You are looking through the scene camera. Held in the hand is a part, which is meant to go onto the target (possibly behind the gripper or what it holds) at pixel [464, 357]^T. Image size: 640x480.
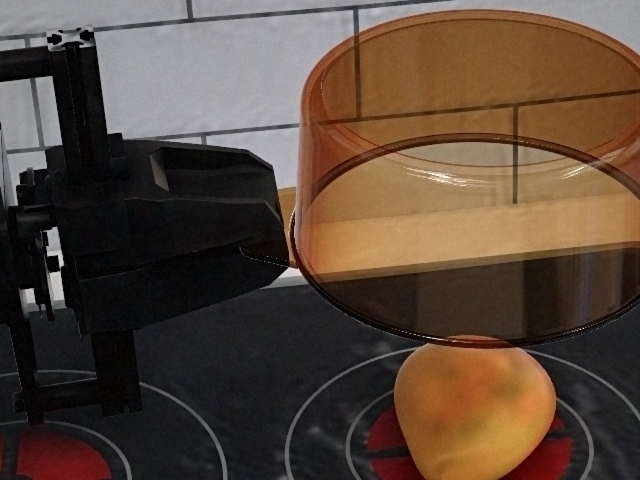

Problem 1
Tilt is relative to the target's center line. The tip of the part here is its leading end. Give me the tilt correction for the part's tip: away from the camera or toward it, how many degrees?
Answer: Toward the camera, 5°

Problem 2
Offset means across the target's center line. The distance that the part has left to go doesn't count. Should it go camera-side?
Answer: No.

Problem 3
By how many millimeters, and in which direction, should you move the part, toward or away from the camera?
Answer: 3.4 mm away from the camera

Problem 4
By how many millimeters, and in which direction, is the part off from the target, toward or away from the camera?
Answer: 3.4 mm toward the camera

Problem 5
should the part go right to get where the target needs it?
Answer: no

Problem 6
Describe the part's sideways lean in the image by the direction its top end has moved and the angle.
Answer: Right, 2°
